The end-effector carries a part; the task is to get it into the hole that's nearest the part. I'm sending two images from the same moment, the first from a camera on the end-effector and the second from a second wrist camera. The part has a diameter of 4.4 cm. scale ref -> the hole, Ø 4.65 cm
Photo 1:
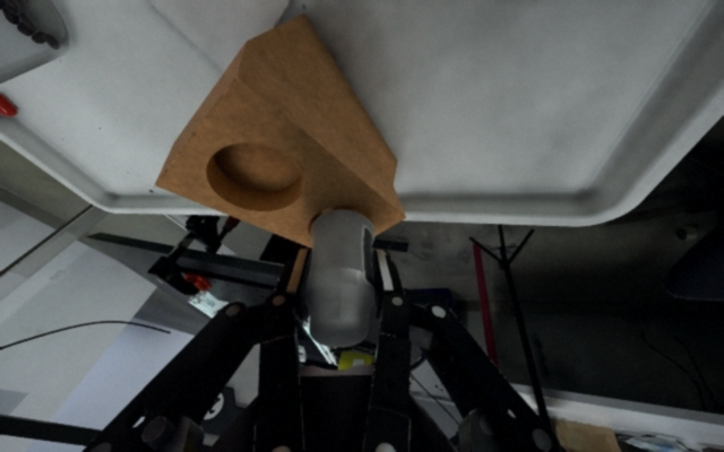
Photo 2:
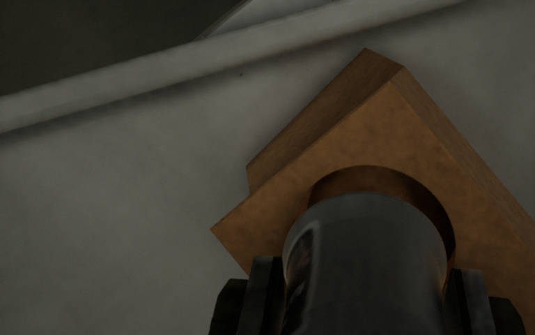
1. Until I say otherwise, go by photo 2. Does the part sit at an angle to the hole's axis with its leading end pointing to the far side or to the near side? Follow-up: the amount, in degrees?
5° to the near side
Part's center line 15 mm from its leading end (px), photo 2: (362, 294)
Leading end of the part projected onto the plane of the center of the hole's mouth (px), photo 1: (341, 225)
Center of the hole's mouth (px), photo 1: (340, 227)
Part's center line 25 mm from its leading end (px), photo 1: (341, 262)
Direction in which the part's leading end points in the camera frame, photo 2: [0.14, -0.41, 0.90]
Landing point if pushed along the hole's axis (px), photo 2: (367, 251)
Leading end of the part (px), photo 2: (362, 261)
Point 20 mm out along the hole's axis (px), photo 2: (356, 274)
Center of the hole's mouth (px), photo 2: (369, 244)
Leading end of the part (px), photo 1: (343, 233)
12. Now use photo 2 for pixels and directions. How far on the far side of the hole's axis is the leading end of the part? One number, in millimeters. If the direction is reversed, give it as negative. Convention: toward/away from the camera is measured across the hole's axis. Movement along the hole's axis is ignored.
2.3
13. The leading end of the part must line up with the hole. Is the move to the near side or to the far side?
Near side
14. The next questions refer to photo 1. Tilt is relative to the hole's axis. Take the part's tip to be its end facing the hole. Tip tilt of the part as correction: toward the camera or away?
As correction, the tip should be tilted 10° toward the camera.
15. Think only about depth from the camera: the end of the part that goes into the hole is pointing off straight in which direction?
Away from the camera
